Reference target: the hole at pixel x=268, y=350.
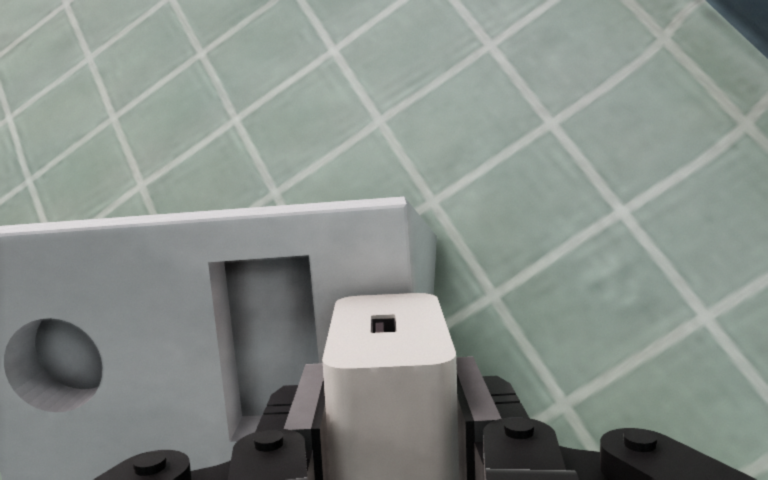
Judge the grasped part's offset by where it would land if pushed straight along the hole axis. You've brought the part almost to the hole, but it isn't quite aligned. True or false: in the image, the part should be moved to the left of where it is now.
True
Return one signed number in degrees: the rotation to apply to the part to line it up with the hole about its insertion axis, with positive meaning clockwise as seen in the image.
-2
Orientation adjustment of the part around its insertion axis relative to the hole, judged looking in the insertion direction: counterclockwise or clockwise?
counterclockwise
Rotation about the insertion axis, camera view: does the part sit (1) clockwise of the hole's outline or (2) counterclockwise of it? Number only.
1
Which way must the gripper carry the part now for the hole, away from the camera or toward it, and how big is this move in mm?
Toward the camera, 1.3 mm.
